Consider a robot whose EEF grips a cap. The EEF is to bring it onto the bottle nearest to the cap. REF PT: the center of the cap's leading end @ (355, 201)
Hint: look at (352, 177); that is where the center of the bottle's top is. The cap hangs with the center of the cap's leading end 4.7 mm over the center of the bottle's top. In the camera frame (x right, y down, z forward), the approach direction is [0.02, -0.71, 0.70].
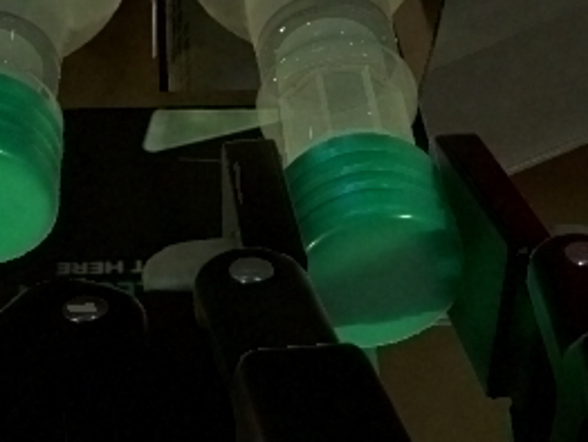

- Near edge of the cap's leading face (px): (342, 131)
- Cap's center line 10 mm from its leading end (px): (366, 248)
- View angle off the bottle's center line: 44.3°
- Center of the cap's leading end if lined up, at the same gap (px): (356, 200)
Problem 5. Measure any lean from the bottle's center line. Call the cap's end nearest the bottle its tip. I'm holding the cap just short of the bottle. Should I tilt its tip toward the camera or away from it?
Toward the camera.
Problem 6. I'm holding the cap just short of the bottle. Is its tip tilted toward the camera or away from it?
Away from the camera.
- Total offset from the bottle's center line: 0.3 mm
